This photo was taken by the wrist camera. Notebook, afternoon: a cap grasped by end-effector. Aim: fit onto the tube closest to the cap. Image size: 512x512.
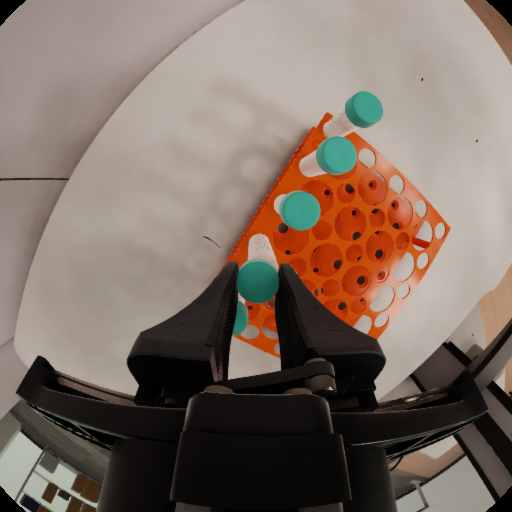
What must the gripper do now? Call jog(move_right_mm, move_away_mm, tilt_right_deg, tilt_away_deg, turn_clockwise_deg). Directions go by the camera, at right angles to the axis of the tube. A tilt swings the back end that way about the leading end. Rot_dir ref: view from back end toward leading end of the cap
jog(3.4, -2.6, 0, 10, 0)
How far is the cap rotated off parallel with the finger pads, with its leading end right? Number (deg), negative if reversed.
0
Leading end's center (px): (257, 279)
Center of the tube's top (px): (262, 268)
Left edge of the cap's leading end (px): (236, 281)
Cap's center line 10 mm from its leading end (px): (257, 283)
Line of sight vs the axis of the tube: 18 degrees
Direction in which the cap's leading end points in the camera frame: [0.00, -0.08, 1.00]
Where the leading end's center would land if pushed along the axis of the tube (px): (257, 274)
